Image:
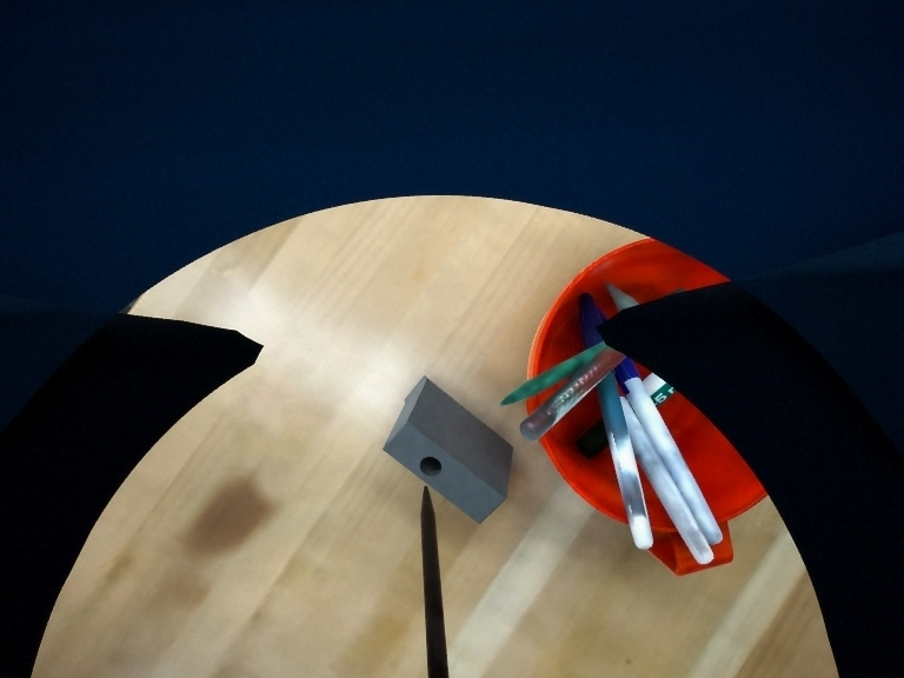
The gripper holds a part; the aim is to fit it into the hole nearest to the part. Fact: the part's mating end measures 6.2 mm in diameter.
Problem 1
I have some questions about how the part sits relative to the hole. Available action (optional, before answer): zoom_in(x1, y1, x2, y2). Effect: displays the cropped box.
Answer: zoom_in(370, 420, 490, 540)
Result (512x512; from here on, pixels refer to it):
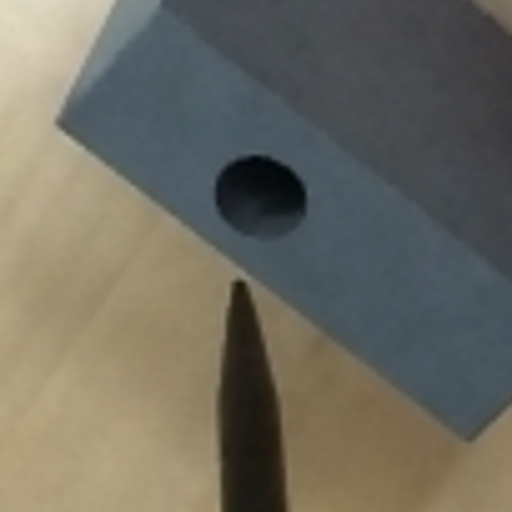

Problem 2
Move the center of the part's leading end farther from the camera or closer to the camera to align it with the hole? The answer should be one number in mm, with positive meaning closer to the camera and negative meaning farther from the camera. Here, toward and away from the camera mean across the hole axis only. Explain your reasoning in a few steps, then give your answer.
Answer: Leading end at [239, 285], hole at [260, 197]
Gap along the axis ≈ 21.3 mm
Pushed straight in, it lands at [277, 176]
Its miss has a component of 25.9 px closer to the camera
Scale that way ≈ 7.74 px/mm
Offset = 25.9 / 7.74 = 3.3 mm
Final answer: -3.3

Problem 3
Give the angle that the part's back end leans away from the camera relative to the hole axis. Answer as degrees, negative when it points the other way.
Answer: -4

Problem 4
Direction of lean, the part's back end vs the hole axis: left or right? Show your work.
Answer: Leading end at [239, 285]
30 mm back along its center line: [251, 469]
If it were straight, that would be at [177, 468]
The difference has a component of 71.0 px right
At about 10.85 px/mm, that's 71.0 / 10.85 = 6.5 mm
Its back end leans asin(6.5 / 30) = 13° that way, so its leading end points left
Final answer: Right

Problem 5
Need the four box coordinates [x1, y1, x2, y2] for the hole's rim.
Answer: [214, 156, 307, 238]

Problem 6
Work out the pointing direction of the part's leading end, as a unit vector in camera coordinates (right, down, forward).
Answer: [-0.08, -0.35, 0.93]
